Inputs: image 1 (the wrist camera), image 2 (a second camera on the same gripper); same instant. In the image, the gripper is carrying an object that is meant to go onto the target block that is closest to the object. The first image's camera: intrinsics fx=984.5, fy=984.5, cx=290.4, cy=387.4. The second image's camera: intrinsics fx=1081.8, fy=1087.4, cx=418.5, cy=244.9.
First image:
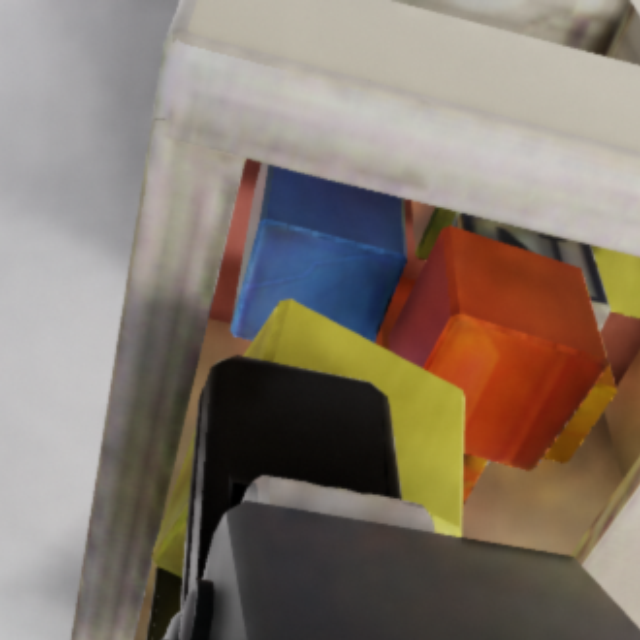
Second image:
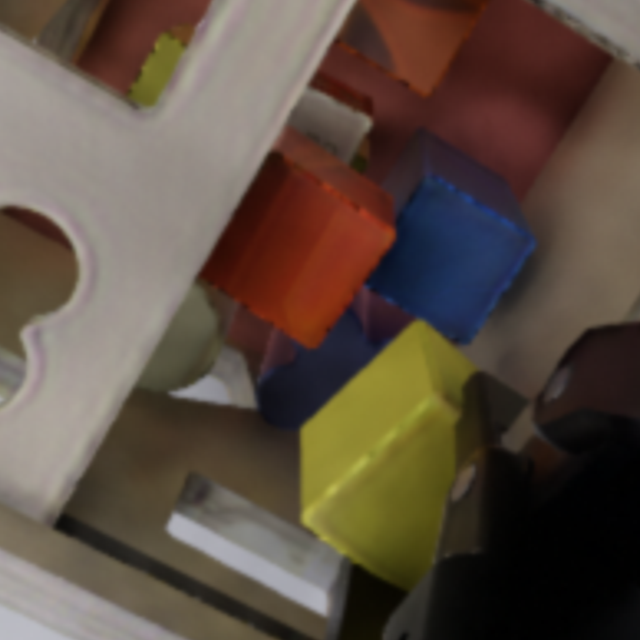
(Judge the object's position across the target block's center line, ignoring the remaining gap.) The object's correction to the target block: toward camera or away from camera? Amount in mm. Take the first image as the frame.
Away from camera, 16.3 mm.

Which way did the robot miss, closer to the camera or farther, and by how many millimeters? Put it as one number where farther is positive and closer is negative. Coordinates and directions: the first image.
-16.3 mm

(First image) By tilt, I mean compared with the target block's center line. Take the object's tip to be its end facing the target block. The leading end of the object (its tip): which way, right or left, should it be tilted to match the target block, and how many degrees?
Left, 5°

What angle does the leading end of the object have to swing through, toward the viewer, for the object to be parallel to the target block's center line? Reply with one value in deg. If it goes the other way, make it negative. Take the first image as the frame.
2

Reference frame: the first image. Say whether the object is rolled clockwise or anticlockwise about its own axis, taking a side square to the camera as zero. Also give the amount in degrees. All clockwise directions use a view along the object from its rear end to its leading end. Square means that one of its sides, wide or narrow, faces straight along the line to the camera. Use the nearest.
21° clockwise

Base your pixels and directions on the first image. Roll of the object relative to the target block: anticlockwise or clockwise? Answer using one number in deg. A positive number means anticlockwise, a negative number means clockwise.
-13

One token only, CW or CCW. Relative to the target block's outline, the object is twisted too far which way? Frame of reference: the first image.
CW
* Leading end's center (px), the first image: (325, 409)
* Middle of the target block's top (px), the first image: (315, 299)
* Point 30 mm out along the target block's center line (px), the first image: (308, 401)
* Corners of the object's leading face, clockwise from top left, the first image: (284, 290), (469, 390), (360, 510), (194, 427)
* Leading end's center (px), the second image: (417, 424)
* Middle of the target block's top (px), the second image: (447, 262)
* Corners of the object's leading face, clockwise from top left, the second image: (296, 429), (419, 313), (535, 418), (415, 526)
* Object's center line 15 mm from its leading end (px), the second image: (427, 469)
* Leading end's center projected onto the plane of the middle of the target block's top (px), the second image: (411, 325)
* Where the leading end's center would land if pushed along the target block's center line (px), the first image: (334, 229)

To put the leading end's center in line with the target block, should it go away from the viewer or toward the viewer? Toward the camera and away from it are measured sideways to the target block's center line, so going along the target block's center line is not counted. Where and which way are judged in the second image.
Toward

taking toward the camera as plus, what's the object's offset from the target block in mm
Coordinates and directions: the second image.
-13.5 mm
